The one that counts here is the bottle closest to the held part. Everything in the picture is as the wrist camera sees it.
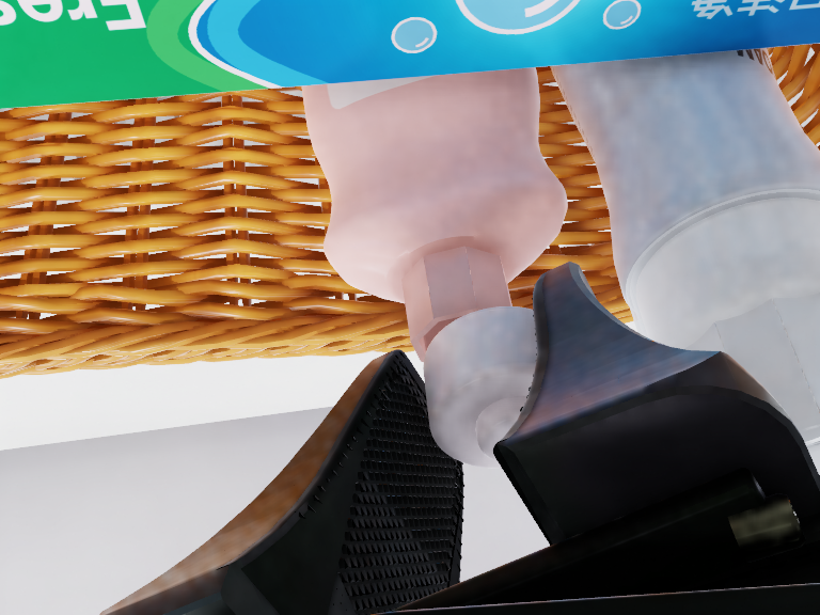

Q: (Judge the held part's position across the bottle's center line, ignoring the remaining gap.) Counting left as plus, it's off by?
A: -4.9 mm
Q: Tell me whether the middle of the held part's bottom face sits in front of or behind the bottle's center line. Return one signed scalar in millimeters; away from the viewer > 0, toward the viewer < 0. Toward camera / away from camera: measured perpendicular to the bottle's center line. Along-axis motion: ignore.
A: -6.3
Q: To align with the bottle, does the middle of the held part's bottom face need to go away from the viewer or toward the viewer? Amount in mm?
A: 6.3 mm away
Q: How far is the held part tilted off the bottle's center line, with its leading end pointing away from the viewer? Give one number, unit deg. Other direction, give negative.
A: 13
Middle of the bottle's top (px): [465, 339]
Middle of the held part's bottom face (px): [496, 356]
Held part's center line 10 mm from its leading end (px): [505, 401]
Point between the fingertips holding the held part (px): [498, 363]
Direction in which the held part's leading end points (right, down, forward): [-0.07, -0.69, 0.72]
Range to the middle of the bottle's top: 16.6 cm
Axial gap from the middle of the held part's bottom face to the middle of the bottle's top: 8.3 mm
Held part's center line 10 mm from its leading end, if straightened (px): [507, 409]
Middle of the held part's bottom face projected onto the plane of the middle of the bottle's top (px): [488, 316]
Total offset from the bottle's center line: 7.9 mm
